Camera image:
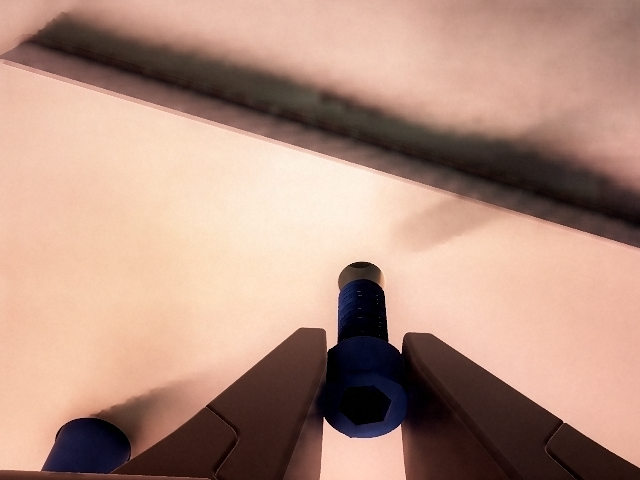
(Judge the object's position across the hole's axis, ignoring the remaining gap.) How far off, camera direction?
5 mm too close to the camera.
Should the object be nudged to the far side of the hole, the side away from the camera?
Yes
